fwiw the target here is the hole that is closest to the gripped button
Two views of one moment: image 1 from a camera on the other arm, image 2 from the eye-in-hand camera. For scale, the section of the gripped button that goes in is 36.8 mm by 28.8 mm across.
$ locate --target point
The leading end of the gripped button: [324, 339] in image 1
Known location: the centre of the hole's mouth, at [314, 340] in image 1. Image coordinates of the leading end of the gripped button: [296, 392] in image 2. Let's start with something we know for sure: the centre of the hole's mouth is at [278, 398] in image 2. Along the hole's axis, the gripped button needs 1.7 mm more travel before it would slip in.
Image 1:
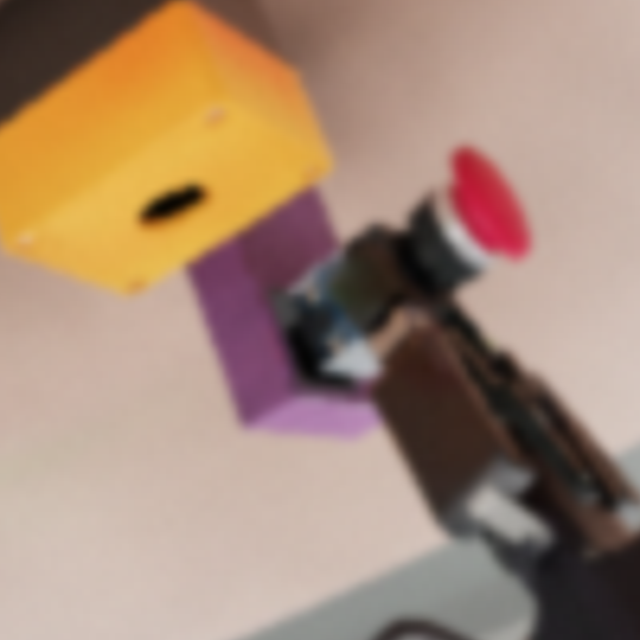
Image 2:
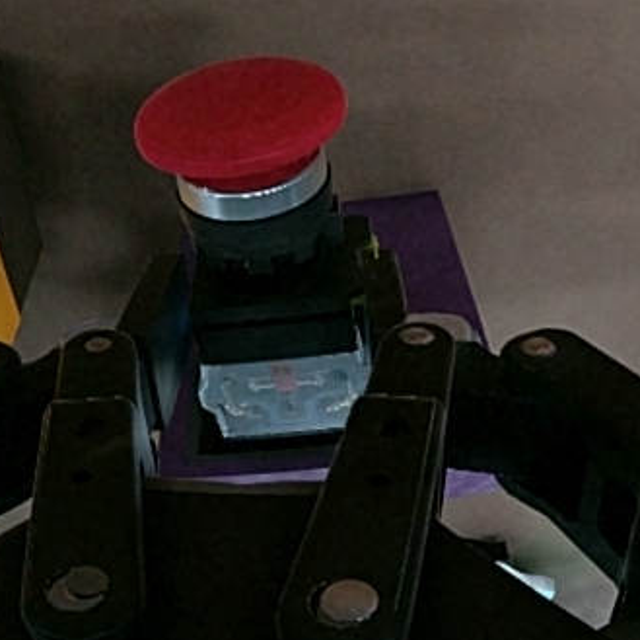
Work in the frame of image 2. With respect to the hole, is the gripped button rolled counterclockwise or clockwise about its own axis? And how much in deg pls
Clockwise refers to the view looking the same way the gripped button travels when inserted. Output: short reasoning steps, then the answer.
Across its leading end, its midline runs from [229, 398] to [364, 385]
Matched to the hole, that would run from [229, 399] to [364, 384]
So it's rolled about 1° clockwise
Final answer: 1° clockwise
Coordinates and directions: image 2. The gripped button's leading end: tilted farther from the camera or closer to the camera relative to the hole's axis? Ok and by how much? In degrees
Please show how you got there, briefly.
Leading end at [296, 392]
50 mm back along its center line: [261, 223]
If it were straight, that would be at [266, 236]
The difference has a component of 14.2 px farther from the camera
At about 3.29 px/mm, that's 14.2 / 3.29 = 4.3 mm
Its tail end leans asin(4.3 / 50) = 5° that way, so its leading end points closer to the camera
Final answer: 5° closer
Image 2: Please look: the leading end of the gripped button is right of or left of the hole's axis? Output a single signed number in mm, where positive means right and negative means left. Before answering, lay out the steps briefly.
Leading end at [296, 392], hole at [278, 398]
Gap along the axis ≈ 1.7 mm
Pushed straight in, it lands at [297, 396]
Its miss has a component of 18.7 px right
Scale that way ≈ 4.23 px/mm
Offset = 18.7 / 4.23 = 4.4 mm
Final answer: 4.4
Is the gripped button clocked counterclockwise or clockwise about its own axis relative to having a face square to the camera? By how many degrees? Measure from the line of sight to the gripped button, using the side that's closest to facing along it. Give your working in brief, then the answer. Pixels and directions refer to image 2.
Across its leading end, its midline runs from [229, 398] to [364, 385]
Square to the camera, that would run from [229, 404] to [362, 378]
So it's rolled about 8° clockwise
Final answer: 8° clockwise
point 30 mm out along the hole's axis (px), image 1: [384, 295]
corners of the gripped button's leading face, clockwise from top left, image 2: [232, 356], [359, 343], [370, 431], [226, 444]
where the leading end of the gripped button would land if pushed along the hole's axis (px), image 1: [320, 341]
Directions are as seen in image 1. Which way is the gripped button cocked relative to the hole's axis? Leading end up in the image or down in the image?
down
